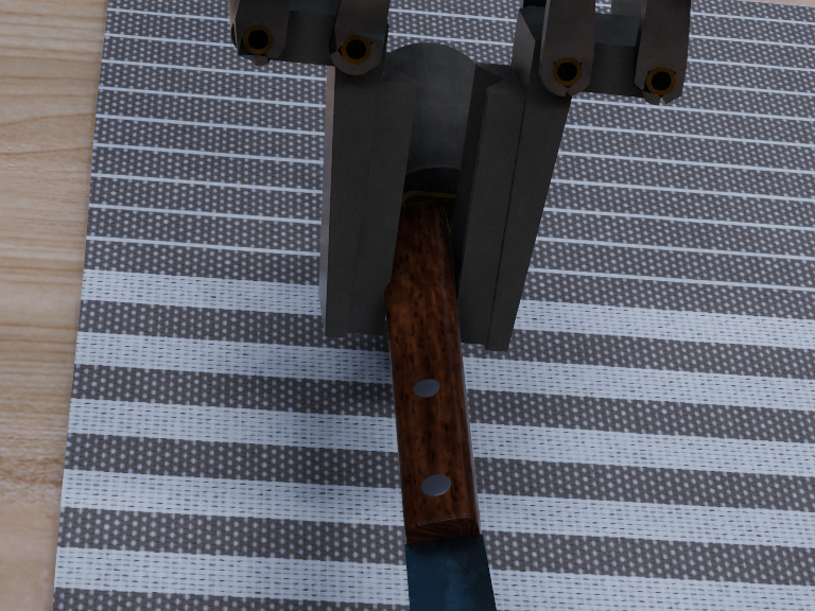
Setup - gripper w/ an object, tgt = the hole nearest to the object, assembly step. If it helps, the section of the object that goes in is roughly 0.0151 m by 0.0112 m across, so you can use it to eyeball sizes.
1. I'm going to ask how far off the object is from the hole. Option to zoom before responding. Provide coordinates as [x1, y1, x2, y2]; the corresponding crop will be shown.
[290, 150, 510, 370]
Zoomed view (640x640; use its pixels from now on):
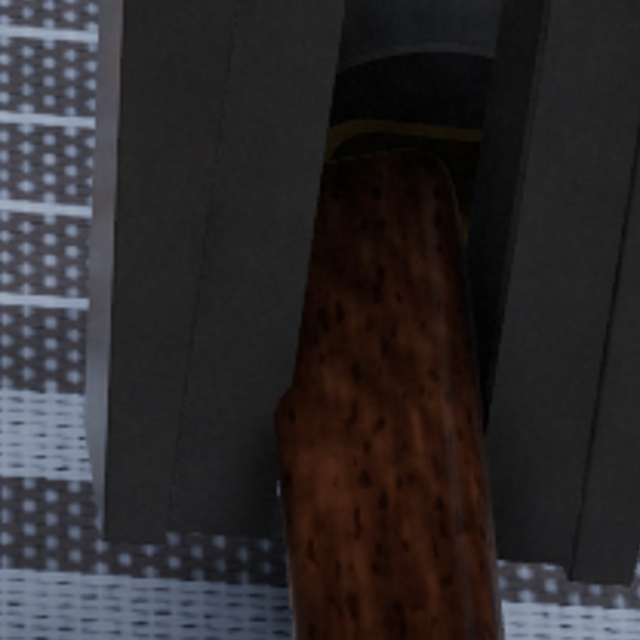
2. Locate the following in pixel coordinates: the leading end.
(356, 193)
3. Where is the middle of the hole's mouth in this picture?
(427, 203)
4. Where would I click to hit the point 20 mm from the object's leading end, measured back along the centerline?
(372, 358)
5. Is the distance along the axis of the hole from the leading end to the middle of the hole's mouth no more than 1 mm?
Yes
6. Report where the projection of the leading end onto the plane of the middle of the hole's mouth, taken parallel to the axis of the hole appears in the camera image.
(356, 192)
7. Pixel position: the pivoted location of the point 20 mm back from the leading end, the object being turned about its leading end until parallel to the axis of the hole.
(372, 359)
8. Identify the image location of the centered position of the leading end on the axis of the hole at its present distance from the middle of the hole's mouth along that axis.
(427, 203)
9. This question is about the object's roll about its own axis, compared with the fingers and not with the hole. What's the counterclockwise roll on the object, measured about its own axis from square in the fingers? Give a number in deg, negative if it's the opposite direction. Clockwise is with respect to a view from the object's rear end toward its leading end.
+19
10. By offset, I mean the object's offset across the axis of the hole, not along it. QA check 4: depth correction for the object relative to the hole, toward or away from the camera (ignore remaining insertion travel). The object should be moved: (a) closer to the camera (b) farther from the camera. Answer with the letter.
b
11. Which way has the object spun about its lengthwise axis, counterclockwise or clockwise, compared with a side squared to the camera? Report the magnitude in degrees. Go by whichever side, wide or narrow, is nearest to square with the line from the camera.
5° counterclockwise
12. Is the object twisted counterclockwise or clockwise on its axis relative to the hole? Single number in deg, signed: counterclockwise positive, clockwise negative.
+19
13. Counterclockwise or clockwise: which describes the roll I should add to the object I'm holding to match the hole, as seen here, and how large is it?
Clockwise, 19°.
